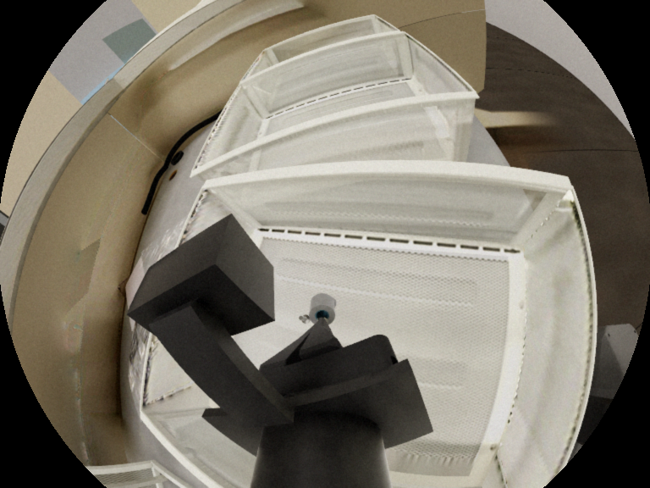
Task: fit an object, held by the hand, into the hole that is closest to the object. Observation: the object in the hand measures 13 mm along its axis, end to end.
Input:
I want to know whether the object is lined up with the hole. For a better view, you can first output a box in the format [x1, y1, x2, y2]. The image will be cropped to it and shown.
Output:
[280, 270, 380, 370]
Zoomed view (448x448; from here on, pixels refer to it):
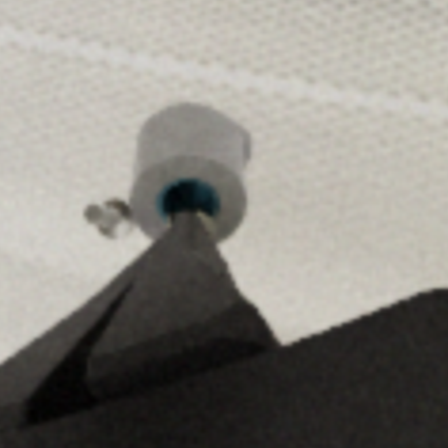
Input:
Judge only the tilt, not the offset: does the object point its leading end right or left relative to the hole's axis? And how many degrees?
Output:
Can't tell exactly from this view: somewhere between 12° left and 24° right. A closer look or another angle would help.
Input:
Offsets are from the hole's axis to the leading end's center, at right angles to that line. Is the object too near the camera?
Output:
No
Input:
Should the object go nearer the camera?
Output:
Yes
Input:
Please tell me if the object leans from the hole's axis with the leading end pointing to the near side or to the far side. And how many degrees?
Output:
Hard to tell from this view: somewhere between 18° to the near side and 18° to the far side. I'd look again from closer, or from another side.
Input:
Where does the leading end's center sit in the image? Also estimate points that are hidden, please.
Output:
(191, 222)
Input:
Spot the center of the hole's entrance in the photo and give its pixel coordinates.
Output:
(188, 204)
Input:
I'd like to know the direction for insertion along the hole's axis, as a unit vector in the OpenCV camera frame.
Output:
[0.00, -0.26, 0.97]
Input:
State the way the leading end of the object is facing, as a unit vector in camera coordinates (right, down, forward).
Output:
[0.00, -0.25, 0.97]
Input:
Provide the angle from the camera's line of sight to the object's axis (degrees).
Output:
34
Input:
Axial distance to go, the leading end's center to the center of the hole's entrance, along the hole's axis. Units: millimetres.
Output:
2 mm
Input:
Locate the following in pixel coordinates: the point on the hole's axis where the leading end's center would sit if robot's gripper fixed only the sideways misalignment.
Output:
(188, 211)
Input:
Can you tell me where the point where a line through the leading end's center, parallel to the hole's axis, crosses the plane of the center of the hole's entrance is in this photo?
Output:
(191, 216)
